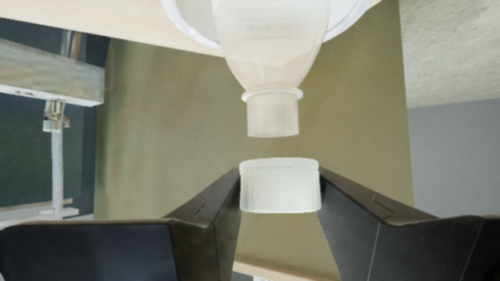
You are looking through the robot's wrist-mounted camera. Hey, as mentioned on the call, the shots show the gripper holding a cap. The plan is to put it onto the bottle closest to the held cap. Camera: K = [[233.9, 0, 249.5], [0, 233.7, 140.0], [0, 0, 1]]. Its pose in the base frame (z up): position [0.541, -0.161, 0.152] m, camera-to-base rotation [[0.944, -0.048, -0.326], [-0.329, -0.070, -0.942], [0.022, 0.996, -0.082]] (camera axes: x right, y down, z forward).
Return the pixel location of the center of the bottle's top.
(273, 134)
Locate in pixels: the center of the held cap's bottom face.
(278, 162)
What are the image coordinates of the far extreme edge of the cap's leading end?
(277, 166)
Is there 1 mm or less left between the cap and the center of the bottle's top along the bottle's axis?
No
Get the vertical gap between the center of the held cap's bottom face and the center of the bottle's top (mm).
13
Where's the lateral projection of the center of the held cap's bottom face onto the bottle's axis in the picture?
(274, 162)
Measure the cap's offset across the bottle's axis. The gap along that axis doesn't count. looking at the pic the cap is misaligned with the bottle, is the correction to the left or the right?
to the left
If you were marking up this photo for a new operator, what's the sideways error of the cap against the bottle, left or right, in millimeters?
Right, 2 mm
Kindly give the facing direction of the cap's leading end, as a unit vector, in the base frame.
[-0.04, -0.13, -0.99]
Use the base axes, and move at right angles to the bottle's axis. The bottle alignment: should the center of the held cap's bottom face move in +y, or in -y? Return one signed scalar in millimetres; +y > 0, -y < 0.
-13
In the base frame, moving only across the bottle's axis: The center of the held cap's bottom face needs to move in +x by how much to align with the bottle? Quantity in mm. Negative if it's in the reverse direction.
-5
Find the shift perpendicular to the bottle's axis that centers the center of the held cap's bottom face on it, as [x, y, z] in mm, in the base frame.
[-4.9, -13.4, 0.0]
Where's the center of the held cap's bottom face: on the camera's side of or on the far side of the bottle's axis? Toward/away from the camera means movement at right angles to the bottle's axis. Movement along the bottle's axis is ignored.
Camera's side
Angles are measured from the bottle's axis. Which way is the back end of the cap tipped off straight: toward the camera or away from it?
The back end is tipped toward the camera.
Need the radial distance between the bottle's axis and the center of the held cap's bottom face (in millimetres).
14
